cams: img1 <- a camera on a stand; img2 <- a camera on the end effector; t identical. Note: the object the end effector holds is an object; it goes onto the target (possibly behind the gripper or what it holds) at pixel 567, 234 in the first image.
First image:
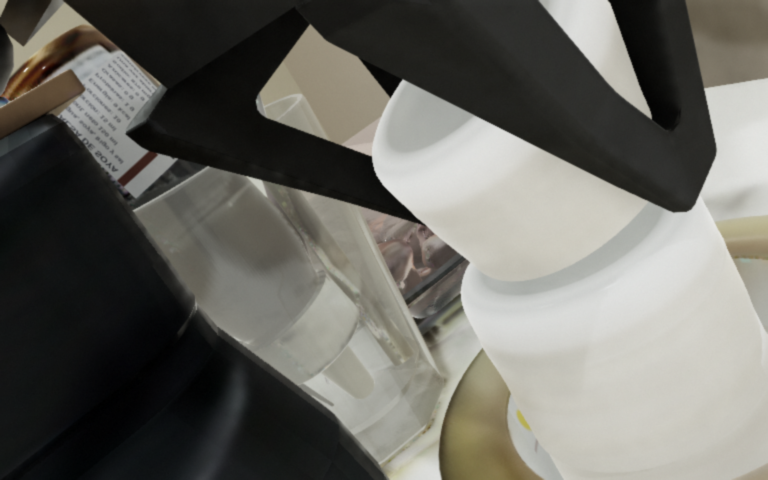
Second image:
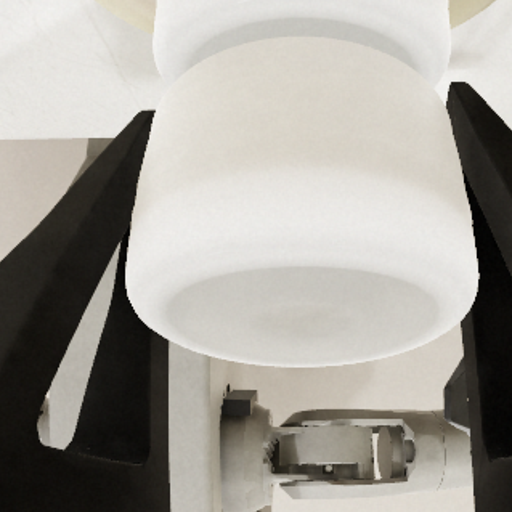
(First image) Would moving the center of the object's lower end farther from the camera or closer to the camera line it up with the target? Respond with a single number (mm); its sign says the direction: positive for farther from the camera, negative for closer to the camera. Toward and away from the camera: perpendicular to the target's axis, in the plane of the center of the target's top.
-4
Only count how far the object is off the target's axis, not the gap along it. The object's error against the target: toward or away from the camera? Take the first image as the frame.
Away
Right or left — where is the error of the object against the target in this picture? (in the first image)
Right
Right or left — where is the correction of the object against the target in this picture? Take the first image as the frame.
Left
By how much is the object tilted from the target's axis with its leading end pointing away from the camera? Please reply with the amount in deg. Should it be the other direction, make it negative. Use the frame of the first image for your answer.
12.3
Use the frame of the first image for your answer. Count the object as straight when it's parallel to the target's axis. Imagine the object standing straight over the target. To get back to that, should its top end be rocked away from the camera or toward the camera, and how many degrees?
Away from the camera, 12.3 degrees.
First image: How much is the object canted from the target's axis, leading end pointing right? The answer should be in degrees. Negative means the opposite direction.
15.5
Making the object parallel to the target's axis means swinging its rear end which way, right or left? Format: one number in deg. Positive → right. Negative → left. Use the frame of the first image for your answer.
15.5
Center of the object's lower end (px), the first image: [565, 170]
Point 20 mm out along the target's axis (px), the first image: [524, 152]
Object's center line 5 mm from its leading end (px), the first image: [550, 155]
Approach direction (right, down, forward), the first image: [0.49, 0.81, 0.31]
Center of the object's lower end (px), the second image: [301, 155]
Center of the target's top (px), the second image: [301, 81]
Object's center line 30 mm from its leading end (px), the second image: [302, 314]
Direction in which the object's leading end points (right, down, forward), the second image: [-0.04, -0.80, 0.60]
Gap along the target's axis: 11 mm
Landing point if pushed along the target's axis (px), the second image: [301, 98]
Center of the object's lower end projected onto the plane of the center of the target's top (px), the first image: [587, 215]
